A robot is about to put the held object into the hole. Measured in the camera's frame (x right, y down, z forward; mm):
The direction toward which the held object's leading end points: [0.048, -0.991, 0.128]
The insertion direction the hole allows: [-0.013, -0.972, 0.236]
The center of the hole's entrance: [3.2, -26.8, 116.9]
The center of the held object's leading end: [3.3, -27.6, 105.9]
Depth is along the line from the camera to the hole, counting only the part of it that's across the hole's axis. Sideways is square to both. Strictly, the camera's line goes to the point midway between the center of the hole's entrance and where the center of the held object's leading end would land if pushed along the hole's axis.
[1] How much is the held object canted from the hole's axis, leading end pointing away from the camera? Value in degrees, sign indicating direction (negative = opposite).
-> -6
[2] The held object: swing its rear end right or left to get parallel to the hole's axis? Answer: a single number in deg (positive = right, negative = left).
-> 4
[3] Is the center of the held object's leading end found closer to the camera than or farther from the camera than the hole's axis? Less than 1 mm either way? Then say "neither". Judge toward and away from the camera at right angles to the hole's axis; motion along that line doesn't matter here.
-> Closer
